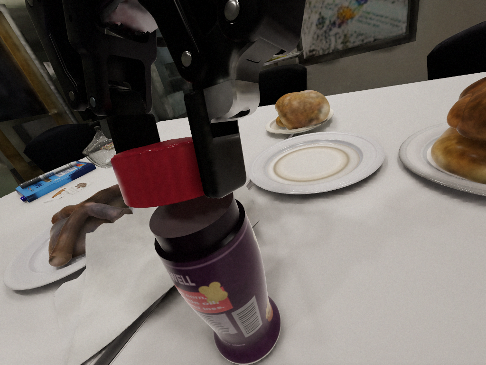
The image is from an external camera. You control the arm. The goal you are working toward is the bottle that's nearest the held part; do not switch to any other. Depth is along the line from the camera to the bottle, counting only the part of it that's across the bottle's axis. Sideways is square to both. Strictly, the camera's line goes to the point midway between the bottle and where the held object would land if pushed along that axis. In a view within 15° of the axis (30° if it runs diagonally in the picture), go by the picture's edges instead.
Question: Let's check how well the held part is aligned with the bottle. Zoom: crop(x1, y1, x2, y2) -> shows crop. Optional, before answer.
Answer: crop(70, 100, 270, 300)
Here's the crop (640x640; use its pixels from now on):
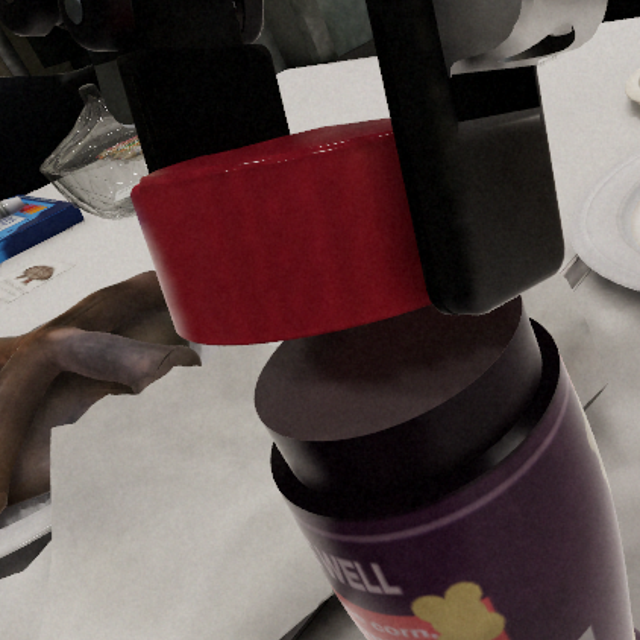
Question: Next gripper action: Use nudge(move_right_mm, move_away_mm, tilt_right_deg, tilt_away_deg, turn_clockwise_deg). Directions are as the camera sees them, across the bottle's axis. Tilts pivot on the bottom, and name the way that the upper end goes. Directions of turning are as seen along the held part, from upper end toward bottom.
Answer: nudge(-0.2, -0.2, -10, -12, 0)
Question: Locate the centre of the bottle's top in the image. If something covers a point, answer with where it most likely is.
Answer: [389, 339]
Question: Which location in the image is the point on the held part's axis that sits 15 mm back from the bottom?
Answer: [335, 176]
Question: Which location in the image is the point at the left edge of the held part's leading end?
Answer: [178, 325]
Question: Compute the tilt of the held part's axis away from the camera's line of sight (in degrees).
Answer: 78
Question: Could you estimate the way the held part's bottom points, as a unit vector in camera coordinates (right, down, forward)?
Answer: [0.18, 0.95, 0.25]
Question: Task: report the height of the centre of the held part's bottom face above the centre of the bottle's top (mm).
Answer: 11.0
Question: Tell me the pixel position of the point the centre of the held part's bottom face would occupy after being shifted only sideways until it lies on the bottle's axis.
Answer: [361, 279]
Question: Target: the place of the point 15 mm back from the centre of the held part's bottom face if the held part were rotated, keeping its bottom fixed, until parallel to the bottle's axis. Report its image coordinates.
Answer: [319, 185]
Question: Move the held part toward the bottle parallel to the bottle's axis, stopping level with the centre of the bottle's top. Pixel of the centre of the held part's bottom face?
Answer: [390, 337]
